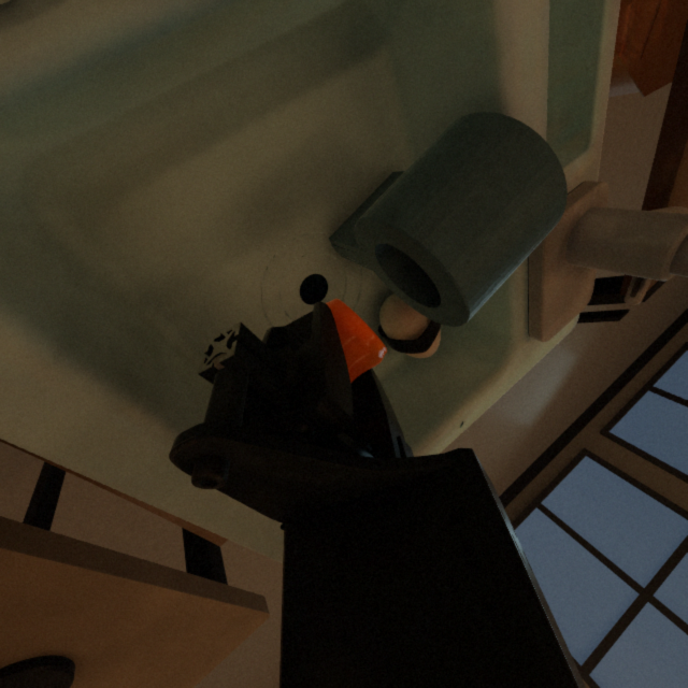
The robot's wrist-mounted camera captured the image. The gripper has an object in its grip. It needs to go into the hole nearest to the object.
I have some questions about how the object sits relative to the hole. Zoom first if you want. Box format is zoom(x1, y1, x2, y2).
zoom(260, 180, 460, 380)
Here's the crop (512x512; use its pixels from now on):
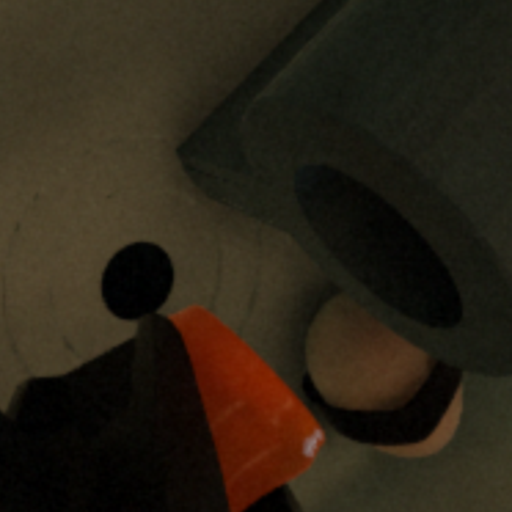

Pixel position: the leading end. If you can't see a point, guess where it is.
(263, 368)

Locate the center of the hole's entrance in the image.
(375, 250)

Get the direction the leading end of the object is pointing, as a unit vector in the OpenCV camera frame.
[0.71, -0.70, 0.00]

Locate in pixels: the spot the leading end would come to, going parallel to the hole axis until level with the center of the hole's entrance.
(372, 252)

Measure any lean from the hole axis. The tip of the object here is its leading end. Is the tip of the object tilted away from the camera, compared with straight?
No

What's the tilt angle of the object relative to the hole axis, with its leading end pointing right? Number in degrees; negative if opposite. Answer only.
2

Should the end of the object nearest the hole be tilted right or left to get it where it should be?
left
